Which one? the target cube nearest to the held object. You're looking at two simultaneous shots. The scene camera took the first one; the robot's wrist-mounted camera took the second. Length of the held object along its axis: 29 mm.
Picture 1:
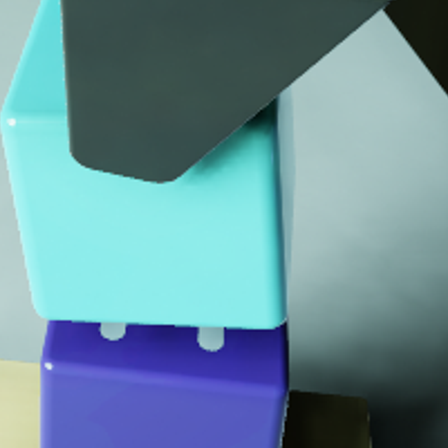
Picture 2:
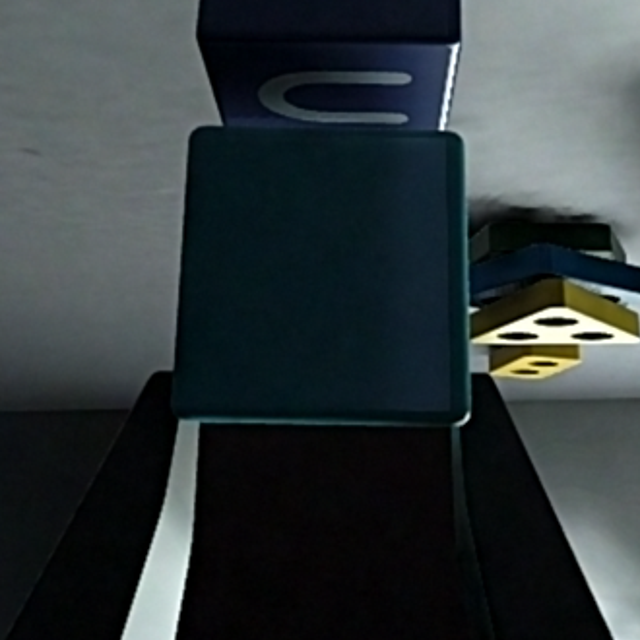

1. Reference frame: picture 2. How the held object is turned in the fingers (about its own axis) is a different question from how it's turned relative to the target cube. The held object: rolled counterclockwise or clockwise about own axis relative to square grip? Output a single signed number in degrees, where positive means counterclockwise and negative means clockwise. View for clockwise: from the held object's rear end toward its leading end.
-3.4
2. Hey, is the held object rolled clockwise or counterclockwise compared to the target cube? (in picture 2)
Clockwise
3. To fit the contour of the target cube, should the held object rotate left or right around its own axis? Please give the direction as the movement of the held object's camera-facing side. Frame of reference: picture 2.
Left
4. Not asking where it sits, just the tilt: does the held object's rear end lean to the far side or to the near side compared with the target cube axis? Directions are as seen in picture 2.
Far side
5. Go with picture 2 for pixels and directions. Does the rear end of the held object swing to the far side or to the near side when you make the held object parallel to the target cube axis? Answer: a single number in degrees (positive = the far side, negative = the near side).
-7.8
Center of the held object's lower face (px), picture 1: (171, 242)
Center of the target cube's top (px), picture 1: (170, 290)
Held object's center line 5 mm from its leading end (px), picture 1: (167, 211)
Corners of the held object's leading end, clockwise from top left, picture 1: (74, 165), (296, 168), (288, 336), (31, 324)
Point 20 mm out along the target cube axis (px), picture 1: (180, 164)
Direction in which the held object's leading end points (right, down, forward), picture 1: [0.13, 0.85, 0.51]
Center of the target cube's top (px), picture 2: (331, 95)
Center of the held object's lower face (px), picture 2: (325, 155)
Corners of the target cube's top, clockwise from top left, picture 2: (190, 37), (464, 42), (446, 143), (223, 139)
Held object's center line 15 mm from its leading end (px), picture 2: (322, 286)
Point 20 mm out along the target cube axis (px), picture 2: (324, 260)
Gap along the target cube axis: 7.5 mm
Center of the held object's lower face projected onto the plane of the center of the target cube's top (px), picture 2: (328, 97)
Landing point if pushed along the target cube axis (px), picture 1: (167, 288)
